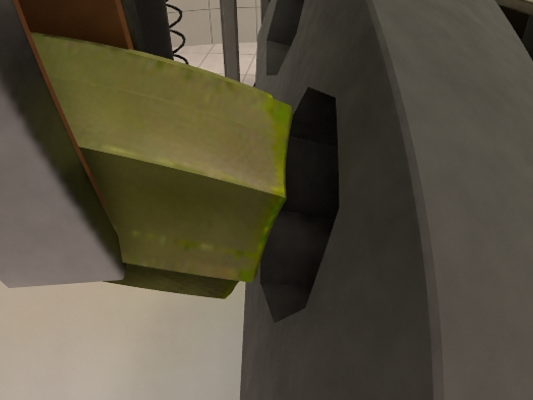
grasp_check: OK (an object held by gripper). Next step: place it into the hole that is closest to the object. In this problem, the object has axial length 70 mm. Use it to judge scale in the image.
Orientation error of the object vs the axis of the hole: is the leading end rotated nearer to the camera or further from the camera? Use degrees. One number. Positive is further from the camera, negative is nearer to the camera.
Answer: 5
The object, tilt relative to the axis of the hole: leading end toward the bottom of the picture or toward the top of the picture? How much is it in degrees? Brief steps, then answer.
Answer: Leading end at [252, 195]
20 mm back along its center line: [146, 169]
If it were straight, that would be at [145, 178]
The difference has a component of 9.5 px toward the top of the picture
At about 5.55 px/mm, that's 9.5 / 5.55 = 1.7 mm
Its back end leans asin(1.7 / 20) = 5° that way, so its leading end points toward the bottom of the picture
So: down, 5°
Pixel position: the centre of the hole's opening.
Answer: [291, 202]
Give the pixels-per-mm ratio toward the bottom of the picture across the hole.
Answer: 5.2
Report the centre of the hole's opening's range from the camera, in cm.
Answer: 7.7 cm
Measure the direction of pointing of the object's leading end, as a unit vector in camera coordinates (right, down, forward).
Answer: [0.94, 0.20, 0.29]
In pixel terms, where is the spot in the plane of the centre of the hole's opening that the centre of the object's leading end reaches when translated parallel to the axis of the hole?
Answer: [291, 201]
